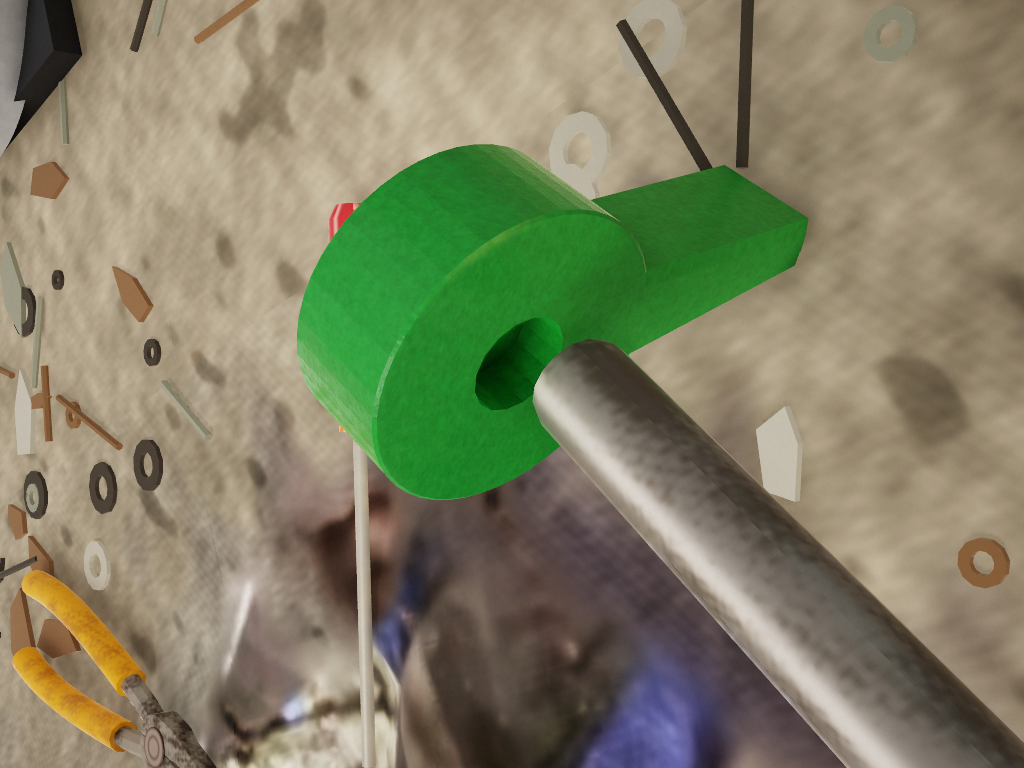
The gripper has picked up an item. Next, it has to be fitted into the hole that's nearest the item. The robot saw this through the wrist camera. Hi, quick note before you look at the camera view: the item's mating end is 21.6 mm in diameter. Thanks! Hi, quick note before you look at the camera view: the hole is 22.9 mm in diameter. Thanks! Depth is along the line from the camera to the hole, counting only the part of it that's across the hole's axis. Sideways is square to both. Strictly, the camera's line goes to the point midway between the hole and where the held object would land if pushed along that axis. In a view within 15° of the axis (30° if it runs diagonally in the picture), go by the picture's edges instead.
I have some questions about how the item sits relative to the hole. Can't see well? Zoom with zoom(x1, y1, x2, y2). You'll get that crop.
zoom(420, 140, 920, 640)
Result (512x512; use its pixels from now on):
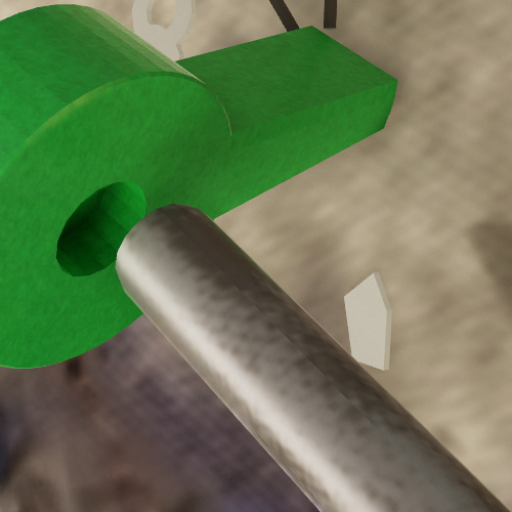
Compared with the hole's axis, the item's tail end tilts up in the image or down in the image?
down
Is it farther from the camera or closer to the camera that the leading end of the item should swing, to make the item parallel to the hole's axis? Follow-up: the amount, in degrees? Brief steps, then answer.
Leading end at (158, 245)
50 mm back along its center line: (322, 417)
If it were straight, that would be at (343, 406)
The difference has a component of 6.9 px closer to the camera
At about 2.17 px/mm, that's 6.9 / 2.17 = 3.2 mm
Its tail end leans asin(3.2 / 50) = 4° that way, so its leading end points farther from the camera
Answer: closer, 4°
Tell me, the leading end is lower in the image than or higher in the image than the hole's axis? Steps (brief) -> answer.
Leading end at (158, 245), hole at (102, 230)
Gap along the axis ≈ 13.6 mm
Pushed straight in, it lands at (115, 208)
Its miss has a component of 25.3 px up in the image
Scale that way ≈ 4.94 px/mm
Offset = 25.3 / 4.94 = 5.1 mm
Answer: higher
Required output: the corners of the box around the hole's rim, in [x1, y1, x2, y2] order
[56, 181, 145, 276]
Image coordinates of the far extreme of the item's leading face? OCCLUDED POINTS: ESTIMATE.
(180, 265)
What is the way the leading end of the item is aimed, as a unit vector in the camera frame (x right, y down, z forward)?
[-0.53, -0.59, 0.61]
